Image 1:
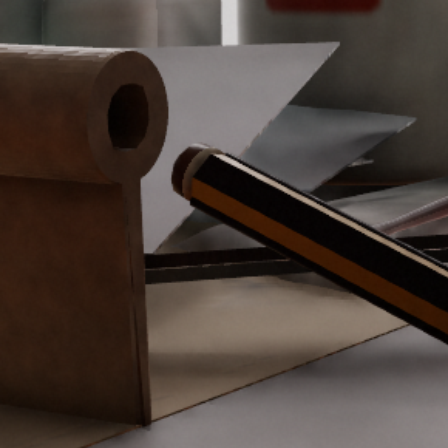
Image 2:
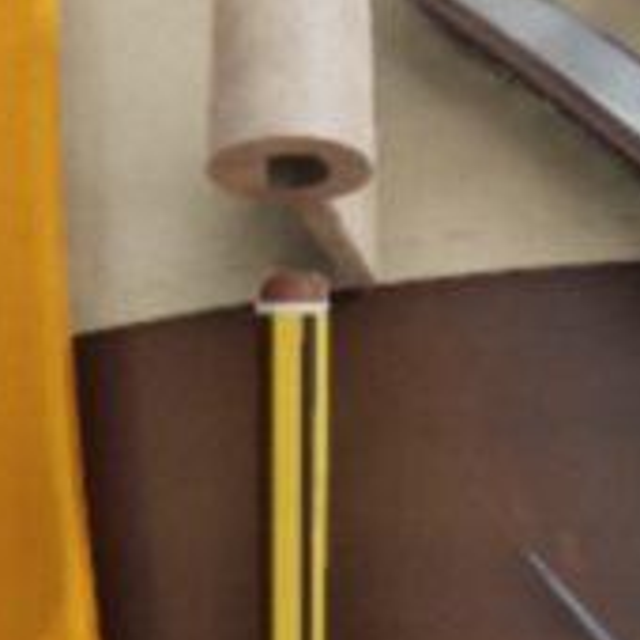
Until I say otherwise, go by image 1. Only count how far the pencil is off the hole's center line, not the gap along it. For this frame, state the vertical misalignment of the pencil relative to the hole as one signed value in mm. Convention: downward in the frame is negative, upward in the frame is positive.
-5 mm

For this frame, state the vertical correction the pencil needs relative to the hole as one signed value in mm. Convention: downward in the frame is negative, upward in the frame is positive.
+5 mm

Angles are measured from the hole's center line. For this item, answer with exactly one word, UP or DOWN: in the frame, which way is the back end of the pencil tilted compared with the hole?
DOWN
